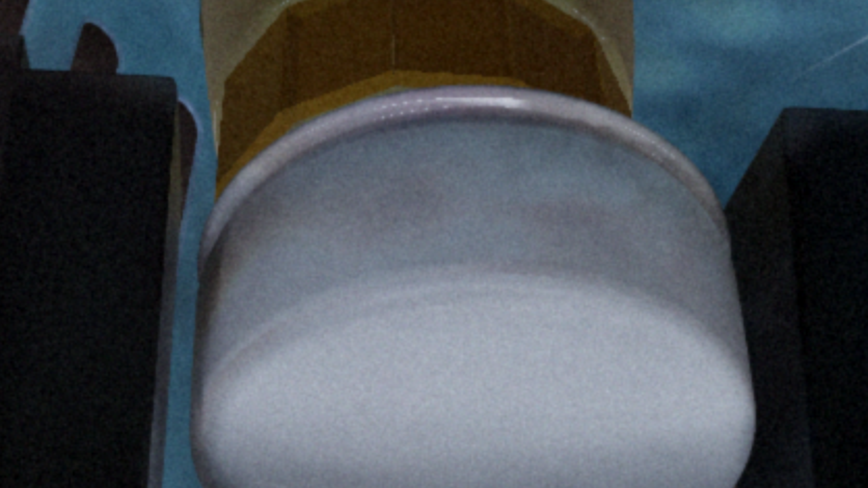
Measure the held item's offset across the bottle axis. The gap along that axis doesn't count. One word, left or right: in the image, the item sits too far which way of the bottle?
right
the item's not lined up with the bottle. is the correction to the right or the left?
to the left
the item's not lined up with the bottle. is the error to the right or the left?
to the right
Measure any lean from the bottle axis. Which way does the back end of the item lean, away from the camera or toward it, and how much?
Away from the camera, 6 degrees.
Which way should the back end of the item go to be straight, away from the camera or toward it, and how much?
Toward the camera, 6 degrees.
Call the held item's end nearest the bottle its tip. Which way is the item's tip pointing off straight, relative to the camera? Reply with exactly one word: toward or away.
toward
